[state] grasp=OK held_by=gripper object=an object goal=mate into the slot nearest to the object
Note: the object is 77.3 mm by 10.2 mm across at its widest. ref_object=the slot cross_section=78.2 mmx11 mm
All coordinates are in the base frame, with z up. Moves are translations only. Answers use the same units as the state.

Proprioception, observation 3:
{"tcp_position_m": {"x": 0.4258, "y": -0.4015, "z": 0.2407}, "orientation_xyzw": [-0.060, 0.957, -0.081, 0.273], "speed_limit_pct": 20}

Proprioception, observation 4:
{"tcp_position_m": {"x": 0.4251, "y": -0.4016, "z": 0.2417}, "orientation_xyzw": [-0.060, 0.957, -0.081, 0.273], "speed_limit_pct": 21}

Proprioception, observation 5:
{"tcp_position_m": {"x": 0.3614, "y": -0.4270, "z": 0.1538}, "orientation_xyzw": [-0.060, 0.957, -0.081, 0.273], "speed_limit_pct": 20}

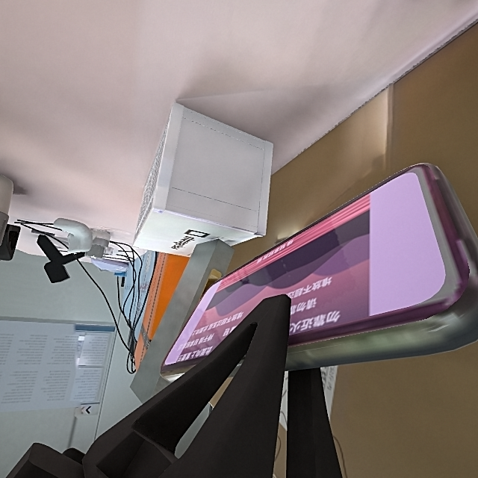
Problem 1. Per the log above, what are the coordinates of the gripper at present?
{"x": 0.3614, "y": -0.4270, "z": 0.1538}
